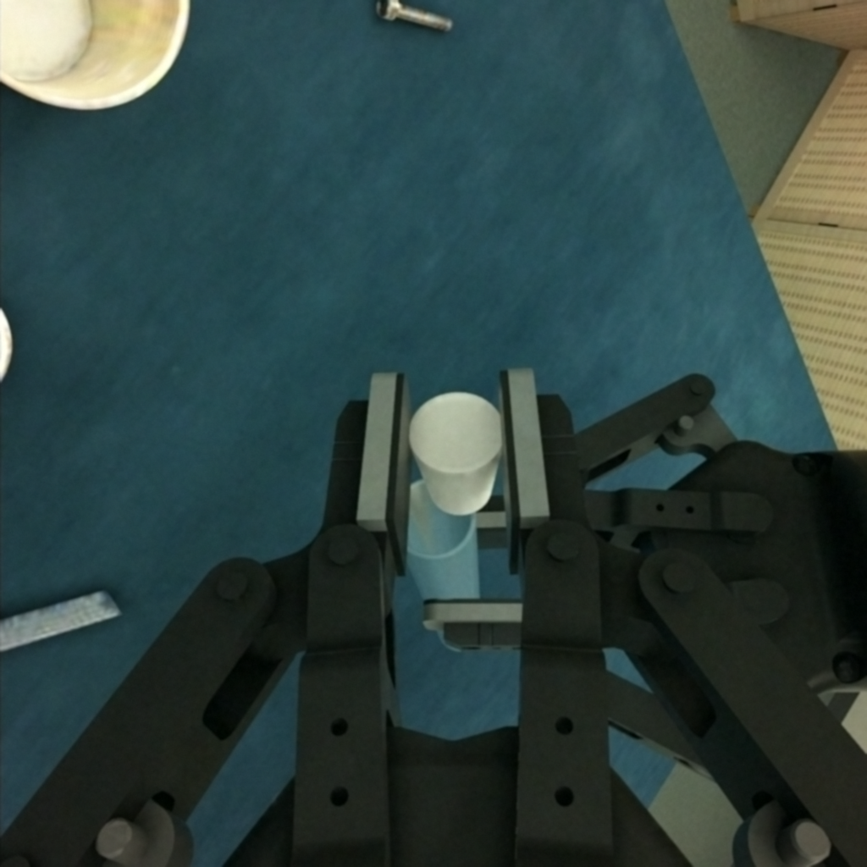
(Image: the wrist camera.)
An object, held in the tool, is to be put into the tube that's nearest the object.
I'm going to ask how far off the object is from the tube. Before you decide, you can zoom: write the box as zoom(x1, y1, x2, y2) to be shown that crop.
zoom(370, 380, 610, 620)
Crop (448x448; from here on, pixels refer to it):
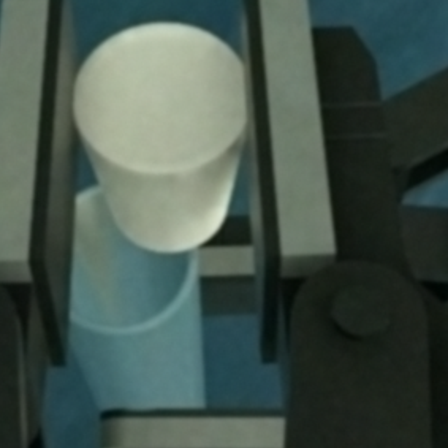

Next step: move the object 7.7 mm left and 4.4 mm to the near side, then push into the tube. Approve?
No. Swing the object's rear end 9 deg to the near side, pivoting on its leading end. Then make that move, and push it straight in.

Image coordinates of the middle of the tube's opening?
(118, 254)

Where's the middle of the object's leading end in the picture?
(169, 202)

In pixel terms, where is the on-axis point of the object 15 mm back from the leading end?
(165, 143)

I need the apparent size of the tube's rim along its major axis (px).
140

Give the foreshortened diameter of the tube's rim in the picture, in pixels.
133

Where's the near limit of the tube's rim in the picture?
(129, 323)

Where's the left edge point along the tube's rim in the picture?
(48, 266)

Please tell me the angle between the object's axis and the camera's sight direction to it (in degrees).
28

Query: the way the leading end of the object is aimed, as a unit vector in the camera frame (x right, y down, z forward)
[0.06, 0.53, 0.84]

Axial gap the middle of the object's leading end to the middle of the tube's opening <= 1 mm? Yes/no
no

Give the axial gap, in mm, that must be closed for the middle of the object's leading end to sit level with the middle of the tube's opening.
5.2 mm

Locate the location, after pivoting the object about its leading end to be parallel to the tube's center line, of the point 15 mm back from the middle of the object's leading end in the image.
(165, 162)

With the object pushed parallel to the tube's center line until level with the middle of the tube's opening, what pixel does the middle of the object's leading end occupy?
(170, 214)

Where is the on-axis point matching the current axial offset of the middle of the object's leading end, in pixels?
(115, 243)
